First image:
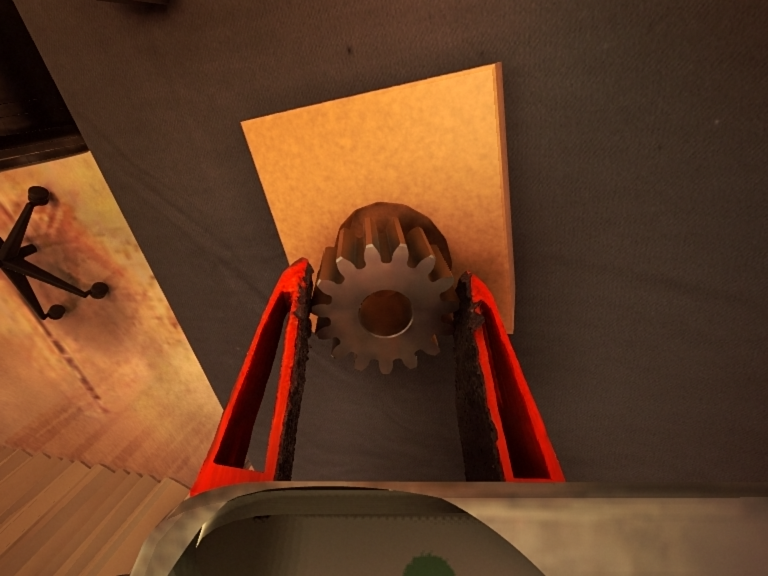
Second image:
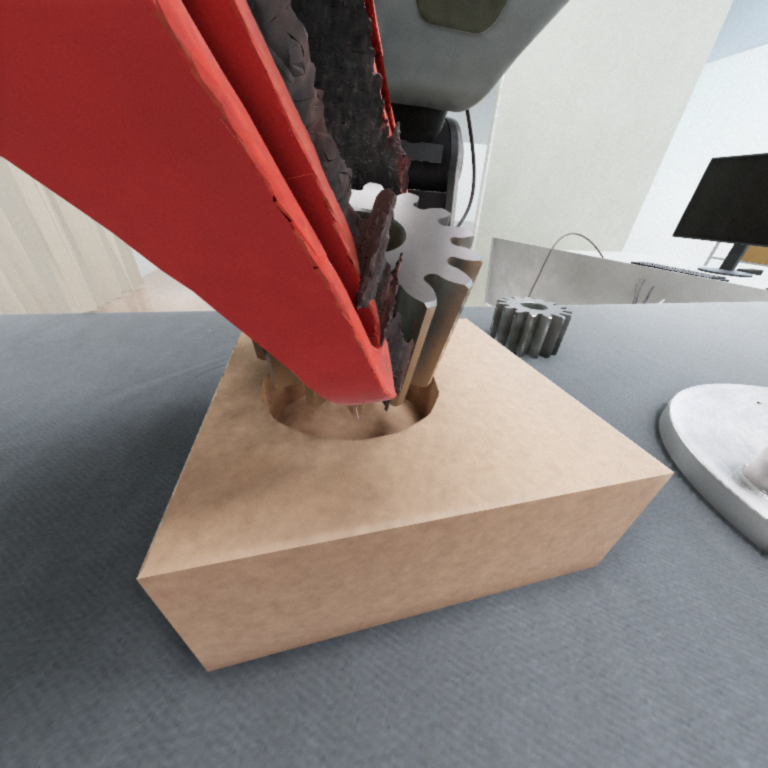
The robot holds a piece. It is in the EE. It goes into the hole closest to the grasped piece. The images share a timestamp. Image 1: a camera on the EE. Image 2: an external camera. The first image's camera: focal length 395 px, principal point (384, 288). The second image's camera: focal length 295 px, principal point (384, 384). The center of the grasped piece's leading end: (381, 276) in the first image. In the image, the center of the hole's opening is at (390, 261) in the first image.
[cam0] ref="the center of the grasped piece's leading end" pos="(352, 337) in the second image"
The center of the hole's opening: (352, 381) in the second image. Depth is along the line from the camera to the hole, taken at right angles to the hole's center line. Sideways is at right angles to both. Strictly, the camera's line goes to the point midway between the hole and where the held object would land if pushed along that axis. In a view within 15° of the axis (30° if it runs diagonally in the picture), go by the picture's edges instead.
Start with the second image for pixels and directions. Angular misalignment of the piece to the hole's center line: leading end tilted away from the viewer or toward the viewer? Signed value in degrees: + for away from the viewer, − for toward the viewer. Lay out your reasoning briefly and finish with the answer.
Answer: If it were straight, the piece would be seen about 67° from end-on
It's seen about 46° from end-on
Its back end leans 67 - 46 = 21° toward the viewer, so its leading end points away from the viewer
Answer: 21
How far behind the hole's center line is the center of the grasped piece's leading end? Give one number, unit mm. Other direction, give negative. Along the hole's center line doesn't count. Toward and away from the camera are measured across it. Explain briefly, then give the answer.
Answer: The second image: leading end at (352, 337), hole at (352, 381)
The first image: leading end at (381, 276), hole at (390, 261)
Let g be the gap along the axis, d the offset away from the second image's camera, and s the offset to the right in the second image
s ≈ 0.0 mm
In the second image it looks 10.3 mm out along the axis: 0.85 g + 0.52 d = 10.3
In the first image it looks 0.3 mm across the axis (right is positive): -0.84 d - 0.54 s = 0.3
Solving: g = 12.3 mm, d = -0.4 mm
Answer: -0.4
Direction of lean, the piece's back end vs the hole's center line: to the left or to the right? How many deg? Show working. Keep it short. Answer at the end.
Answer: Leading end at (352, 337)
10 mm back along its center line: (354, 302)
If it were straight, that would be at (352, 294)
The difference has a component of 2.5 px to the right
At about 4.72 px/mm, that's 2.5 / 4.72 = 0.5 mm
Its back end leans asin(0.5 / 10) = 3° that way, so its leading end points to the left
Answer: 3° right
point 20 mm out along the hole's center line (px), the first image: (373, 288)
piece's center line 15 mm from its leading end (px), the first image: (384, 297)
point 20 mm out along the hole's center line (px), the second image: (352, 304)
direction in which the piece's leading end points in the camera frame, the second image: [-0.14, 0.60, 0.79]
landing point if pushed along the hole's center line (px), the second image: (352, 381)
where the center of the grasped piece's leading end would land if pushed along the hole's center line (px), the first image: (391, 261)
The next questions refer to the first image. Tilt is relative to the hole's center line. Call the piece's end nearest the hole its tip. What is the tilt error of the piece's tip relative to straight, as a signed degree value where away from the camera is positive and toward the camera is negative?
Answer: +14°
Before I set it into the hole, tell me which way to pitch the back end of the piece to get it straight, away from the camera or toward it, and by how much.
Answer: Away from the camera by 14°
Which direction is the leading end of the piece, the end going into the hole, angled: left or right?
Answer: left
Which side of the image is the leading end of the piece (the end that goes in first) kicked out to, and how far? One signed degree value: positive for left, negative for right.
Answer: 16°
